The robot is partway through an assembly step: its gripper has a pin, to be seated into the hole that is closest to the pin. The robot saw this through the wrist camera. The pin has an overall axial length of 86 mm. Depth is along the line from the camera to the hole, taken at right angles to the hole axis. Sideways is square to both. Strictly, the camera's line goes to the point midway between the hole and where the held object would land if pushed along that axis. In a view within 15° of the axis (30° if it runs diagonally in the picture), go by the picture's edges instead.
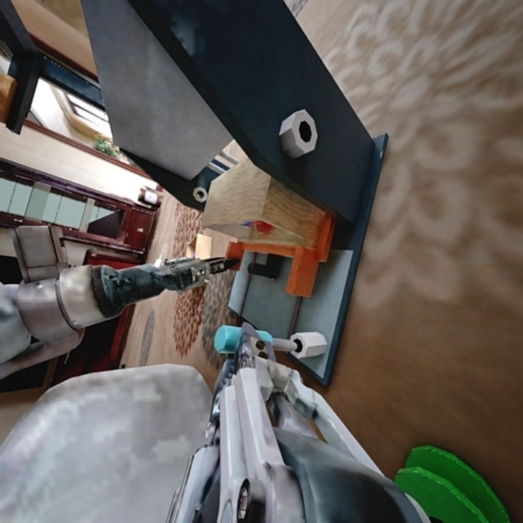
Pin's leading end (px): (295, 346)
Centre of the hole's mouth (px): (297, 345)
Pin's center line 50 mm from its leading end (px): (257, 342)
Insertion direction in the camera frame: [0.78, 0.21, 0.60]
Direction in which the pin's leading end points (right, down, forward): [0.75, 0.34, 0.57]
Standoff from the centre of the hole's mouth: 5.2 mm
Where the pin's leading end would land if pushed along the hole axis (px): (298, 345)
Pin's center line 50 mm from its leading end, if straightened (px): (255, 351)
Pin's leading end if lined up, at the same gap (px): (294, 346)
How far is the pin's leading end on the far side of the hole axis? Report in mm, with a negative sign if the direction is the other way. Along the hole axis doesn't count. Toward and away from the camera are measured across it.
-1.7
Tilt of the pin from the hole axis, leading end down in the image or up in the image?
Down
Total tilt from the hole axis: 8°
